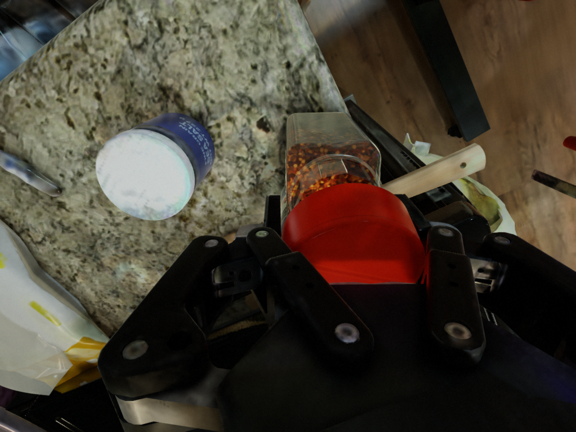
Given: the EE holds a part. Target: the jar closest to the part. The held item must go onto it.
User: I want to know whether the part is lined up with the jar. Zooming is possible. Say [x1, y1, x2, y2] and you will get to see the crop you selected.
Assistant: [200, 100, 440, 340]
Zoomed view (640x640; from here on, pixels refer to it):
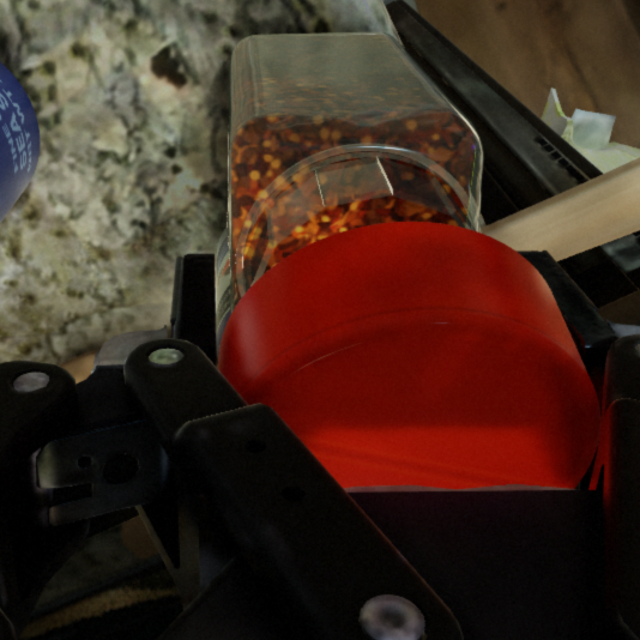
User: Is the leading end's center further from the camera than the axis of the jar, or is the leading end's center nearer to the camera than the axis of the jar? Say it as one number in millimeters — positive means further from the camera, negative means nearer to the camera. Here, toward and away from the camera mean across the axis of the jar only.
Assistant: -5.6
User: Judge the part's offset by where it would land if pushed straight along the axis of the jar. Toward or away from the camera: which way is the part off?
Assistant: Toward the camera
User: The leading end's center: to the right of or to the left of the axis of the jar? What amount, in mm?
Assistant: 0.3 mm left
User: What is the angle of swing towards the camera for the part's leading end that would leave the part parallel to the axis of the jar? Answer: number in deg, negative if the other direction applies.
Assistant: -11
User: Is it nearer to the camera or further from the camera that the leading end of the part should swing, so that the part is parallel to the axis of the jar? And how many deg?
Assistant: 11° further
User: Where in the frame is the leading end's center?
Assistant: (386, 360)
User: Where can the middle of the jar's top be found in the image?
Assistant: (372, 307)
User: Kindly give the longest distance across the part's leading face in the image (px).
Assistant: 344
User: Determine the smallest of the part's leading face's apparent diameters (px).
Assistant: 243
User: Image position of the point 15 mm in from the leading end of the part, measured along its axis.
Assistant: (400, 428)
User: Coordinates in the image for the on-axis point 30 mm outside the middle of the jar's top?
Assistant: (397, 392)
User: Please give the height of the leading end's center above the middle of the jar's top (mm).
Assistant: 28.2
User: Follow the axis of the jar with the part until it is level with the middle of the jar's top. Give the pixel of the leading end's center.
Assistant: (363, 284)
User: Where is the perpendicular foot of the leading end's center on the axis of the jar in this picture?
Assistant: (395, 386)
